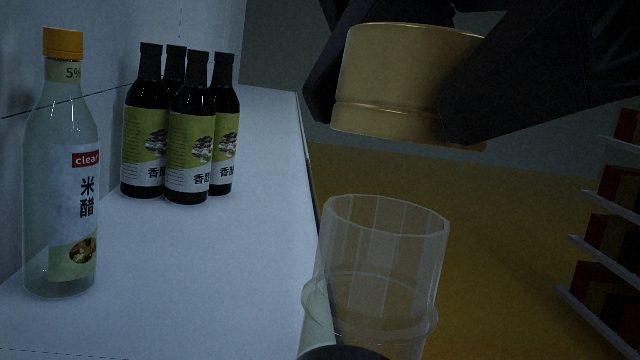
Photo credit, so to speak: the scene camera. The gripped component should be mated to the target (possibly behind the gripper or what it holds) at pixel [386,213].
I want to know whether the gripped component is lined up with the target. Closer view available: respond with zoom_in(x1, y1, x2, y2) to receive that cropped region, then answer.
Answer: zoom_in(270, 0, 570, 300)
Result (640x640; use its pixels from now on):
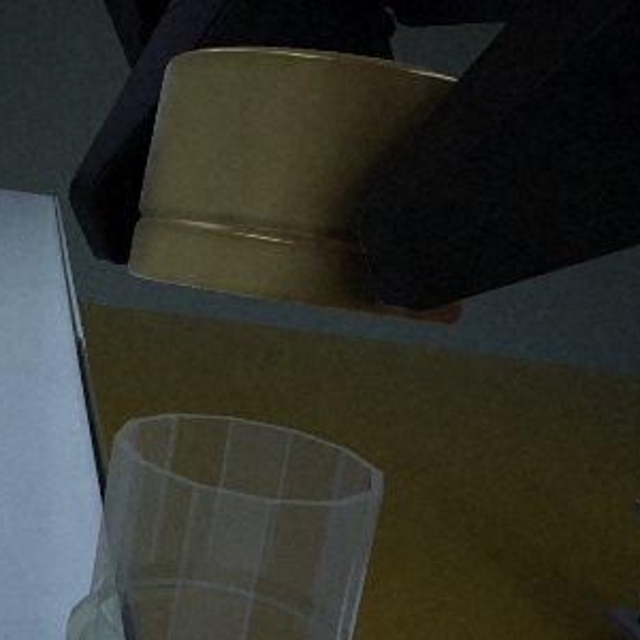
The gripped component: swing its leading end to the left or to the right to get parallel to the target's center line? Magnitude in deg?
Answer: 1° left
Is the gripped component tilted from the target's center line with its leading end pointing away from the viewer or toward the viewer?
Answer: Toward
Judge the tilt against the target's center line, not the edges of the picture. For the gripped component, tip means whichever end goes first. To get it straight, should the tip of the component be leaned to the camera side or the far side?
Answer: Lean it 7° to the far side.
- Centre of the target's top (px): [249, 454]
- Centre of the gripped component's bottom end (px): [290, 298]
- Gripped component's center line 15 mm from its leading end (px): [312, 165]
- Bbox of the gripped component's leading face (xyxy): [126, 274, 459, 324]
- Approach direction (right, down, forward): [-0.14, 0.96, 0.25]
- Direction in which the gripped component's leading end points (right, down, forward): [-0.15, 0.98, 0.12]
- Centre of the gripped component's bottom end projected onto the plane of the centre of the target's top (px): [260, 459]
